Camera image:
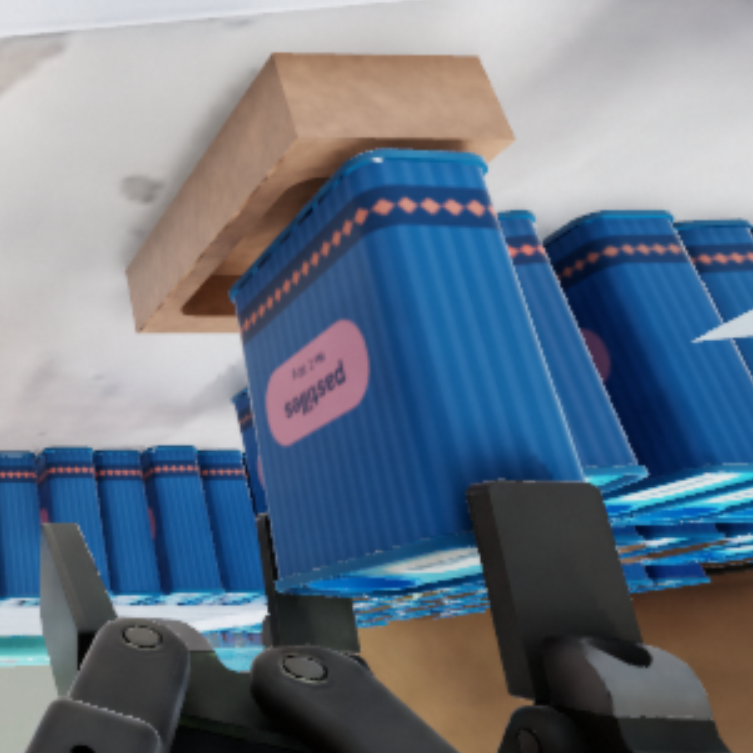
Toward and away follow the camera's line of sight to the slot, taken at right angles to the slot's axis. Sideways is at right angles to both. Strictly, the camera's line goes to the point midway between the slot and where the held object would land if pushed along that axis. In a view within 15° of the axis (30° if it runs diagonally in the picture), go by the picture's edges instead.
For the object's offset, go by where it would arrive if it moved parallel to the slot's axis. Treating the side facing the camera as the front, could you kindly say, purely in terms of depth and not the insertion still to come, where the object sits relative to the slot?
In front of it

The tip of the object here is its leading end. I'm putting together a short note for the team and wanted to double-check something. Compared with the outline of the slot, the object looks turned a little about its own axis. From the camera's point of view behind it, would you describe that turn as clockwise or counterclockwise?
Counterclockwise

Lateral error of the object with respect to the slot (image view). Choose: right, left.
Right

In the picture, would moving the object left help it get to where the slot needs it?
Yes

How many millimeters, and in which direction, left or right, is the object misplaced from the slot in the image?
14.4 mm, right

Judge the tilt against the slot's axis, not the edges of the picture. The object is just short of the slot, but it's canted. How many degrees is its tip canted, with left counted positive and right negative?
-3°

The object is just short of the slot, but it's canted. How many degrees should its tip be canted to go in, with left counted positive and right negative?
+3°

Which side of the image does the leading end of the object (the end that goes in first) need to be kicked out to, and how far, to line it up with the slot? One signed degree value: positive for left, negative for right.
3°
